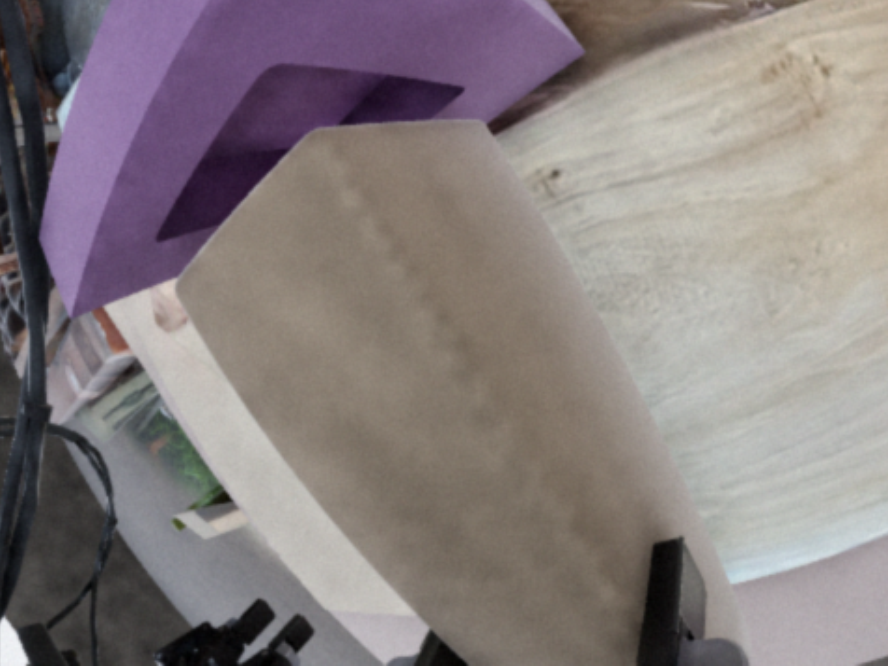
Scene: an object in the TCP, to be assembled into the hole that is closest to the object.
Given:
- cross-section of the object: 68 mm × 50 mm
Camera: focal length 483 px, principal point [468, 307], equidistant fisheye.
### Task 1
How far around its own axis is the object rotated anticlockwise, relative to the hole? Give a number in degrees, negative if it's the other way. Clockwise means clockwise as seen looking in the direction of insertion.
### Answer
-2
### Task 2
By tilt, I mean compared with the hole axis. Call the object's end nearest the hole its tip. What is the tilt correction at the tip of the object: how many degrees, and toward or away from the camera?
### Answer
4° away from the camera
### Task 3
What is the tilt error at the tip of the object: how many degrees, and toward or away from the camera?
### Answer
4° toward the camera
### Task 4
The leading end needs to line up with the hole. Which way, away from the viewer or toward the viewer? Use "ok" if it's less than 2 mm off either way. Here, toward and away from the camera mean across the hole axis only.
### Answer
away
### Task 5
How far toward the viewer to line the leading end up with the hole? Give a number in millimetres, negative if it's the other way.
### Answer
-3
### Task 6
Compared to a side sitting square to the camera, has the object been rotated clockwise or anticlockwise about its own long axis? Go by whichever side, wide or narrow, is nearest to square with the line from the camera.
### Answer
anticlockwise
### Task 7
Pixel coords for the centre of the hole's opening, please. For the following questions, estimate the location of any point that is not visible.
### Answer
[321, 150]
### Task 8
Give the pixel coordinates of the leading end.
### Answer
[338, 183]
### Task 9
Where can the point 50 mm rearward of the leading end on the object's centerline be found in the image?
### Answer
[461, 378]
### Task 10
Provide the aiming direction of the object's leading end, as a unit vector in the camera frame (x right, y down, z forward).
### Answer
[-0.53, -0.84, -0.14]
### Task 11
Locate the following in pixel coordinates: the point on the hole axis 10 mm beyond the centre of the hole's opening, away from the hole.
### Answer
[343, 186]
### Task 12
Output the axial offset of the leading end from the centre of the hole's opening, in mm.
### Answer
10 mm
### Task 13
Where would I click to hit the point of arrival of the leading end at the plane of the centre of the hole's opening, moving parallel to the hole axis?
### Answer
[316, 148]
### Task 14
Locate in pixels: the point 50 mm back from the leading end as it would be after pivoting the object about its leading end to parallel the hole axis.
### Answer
[463, 381]
